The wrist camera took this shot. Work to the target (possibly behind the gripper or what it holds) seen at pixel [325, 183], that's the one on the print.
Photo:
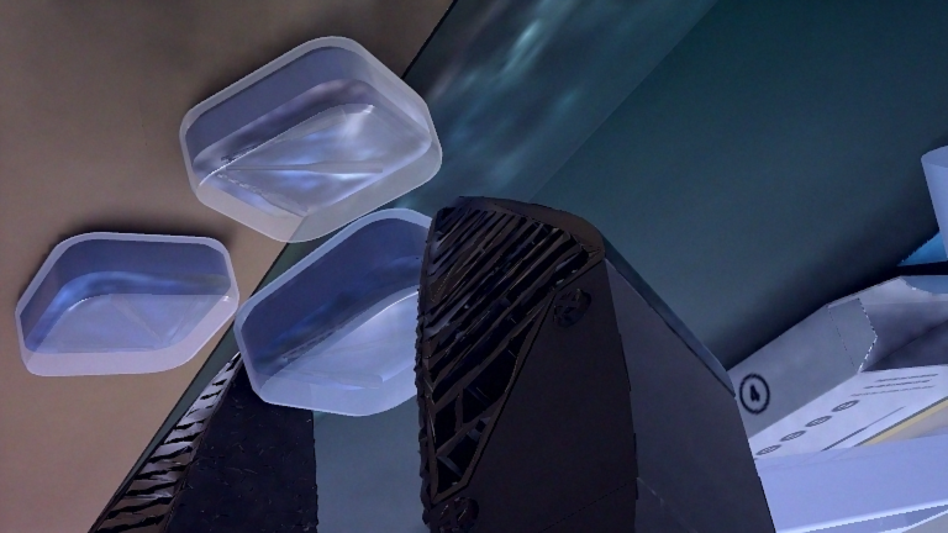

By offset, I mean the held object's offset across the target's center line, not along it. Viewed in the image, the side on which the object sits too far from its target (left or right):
Right
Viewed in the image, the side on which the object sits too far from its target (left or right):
Right
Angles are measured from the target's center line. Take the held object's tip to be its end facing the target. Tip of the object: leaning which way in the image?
Left
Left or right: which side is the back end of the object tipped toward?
Right
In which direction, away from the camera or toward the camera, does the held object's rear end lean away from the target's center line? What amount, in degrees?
Toward, 2.8 degrees
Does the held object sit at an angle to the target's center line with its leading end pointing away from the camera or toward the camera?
Away
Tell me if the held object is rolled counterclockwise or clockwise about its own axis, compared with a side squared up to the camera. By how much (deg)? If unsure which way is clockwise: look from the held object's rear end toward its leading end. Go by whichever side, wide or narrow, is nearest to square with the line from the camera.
Counterclockwise, 28.3 degrees
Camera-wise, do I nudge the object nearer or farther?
farther
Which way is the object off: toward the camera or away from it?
Toward the camera, 3 mm.
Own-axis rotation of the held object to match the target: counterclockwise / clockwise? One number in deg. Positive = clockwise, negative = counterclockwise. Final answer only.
+6.7
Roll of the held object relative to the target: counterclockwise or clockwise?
Counterclockwise
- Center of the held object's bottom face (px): (365, 281)
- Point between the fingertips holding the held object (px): (368, 285)
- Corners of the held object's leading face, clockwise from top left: (210, 320), (384, 192), (505, 246), (350, 352)
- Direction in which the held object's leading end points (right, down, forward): [-0.37, -0.82, 0.43]
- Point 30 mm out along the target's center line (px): (373, 342)
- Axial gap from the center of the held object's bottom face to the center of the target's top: 21 mm
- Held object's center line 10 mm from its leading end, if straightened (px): (382, 337)
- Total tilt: 5.1 degrees
